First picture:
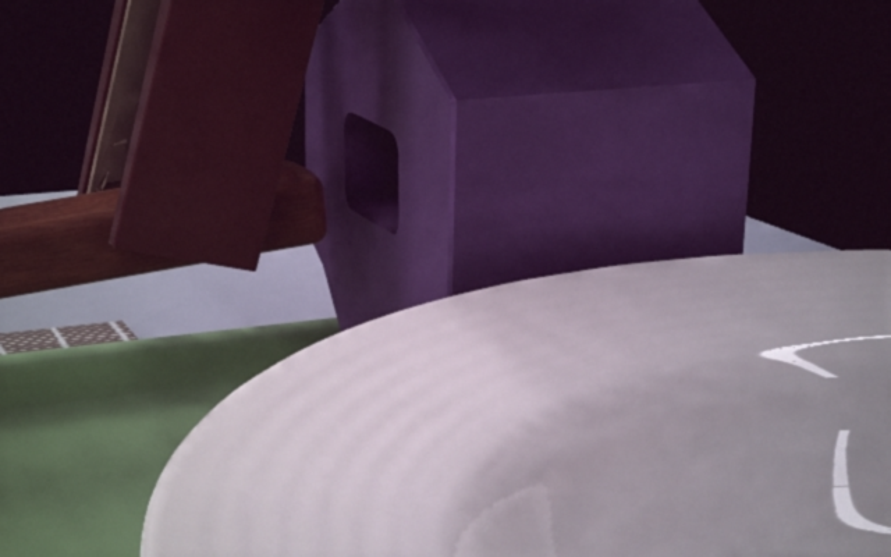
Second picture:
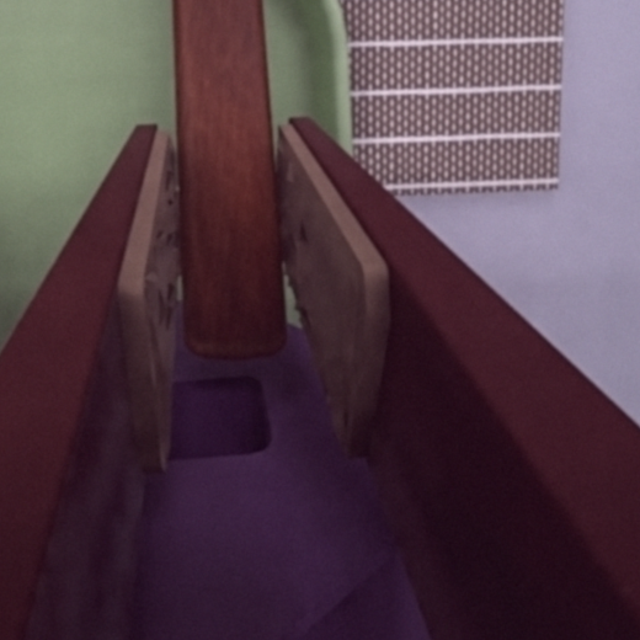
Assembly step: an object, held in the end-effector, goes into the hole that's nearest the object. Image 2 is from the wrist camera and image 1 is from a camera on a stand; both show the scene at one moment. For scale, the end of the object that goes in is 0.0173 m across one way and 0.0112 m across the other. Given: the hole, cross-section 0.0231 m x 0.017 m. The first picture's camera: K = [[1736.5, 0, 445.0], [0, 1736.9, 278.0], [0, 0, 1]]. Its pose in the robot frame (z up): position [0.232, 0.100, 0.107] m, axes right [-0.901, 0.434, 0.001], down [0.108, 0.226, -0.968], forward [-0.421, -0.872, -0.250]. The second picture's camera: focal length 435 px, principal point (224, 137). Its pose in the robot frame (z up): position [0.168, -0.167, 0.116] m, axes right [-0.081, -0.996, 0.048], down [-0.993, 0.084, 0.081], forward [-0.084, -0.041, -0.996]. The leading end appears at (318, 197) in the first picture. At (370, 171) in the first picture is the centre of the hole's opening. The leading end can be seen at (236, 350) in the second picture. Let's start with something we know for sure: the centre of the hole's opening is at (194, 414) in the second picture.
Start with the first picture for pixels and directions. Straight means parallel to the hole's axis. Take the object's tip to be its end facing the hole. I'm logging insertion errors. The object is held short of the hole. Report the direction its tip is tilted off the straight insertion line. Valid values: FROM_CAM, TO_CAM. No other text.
TO_CAM
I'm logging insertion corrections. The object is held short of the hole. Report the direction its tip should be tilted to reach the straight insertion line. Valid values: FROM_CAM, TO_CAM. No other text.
FROM_CAM
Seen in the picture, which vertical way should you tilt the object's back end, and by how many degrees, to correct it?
Up, 5°
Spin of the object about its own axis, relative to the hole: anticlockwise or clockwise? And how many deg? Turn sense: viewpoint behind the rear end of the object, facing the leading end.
1° clockwise
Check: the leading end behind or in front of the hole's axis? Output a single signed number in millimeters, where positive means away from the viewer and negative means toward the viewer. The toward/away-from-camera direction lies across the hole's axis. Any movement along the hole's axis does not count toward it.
+8.4
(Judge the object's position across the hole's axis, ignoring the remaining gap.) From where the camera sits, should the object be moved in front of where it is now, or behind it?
in front
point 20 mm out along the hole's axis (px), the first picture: (257, 181)
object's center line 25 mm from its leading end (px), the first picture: (175, 223)
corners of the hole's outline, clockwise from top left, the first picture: (344, 108), (399, 135), (398, 238), (344, 205)
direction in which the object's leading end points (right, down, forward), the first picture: [0.91, -0.18, 0.37]
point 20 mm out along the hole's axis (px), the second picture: (183, 290)
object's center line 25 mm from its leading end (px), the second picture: (228, 201)
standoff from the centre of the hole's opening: 6.5 mm
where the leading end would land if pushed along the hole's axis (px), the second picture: (239, 387)
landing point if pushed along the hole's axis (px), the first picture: (353, 194)
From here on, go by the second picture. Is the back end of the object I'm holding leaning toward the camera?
No.
